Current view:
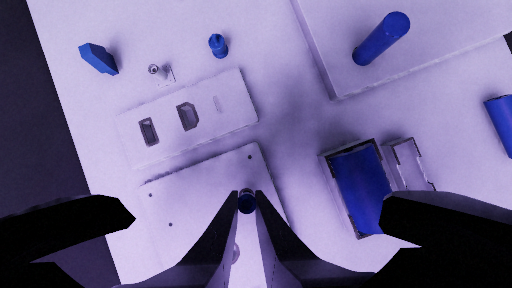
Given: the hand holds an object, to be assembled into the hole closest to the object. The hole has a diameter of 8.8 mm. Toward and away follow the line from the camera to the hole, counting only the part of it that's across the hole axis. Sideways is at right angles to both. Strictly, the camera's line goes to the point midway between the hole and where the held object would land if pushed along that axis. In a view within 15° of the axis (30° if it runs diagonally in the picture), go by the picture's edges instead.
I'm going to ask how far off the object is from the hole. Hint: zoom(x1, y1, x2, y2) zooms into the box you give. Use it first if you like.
zoom(180, 150, 280, 250)
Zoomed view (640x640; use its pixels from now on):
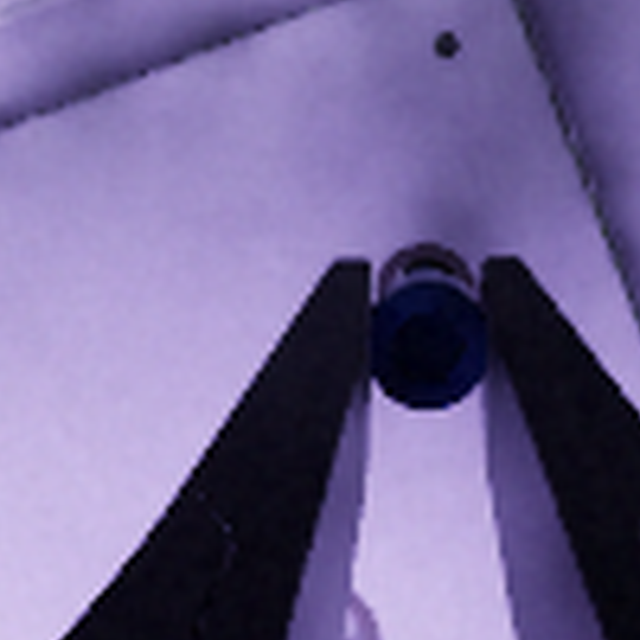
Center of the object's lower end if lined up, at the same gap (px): x=421, y=303
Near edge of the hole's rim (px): x=438, y=259
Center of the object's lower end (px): x=424, y=299
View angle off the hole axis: 16°
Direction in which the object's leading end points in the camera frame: [-0.05, 0.13, 0.99]
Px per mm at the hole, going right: 7.8
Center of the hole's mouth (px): x=426, y=292
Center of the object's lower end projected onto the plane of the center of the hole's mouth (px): x=428, y=288

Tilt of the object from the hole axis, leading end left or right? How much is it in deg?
3° left

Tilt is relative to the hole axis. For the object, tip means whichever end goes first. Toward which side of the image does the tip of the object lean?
Left
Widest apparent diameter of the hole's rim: 69 px
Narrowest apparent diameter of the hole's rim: 68 px

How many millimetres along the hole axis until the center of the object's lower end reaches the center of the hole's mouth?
Can't tell exactly at this size: about 2 to 18 mm. A closer look would settle it.
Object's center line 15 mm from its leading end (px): x=423, y=321

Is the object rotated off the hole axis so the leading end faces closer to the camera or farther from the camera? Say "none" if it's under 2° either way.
Farther

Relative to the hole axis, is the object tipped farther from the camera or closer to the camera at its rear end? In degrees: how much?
8° closer
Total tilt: 8°
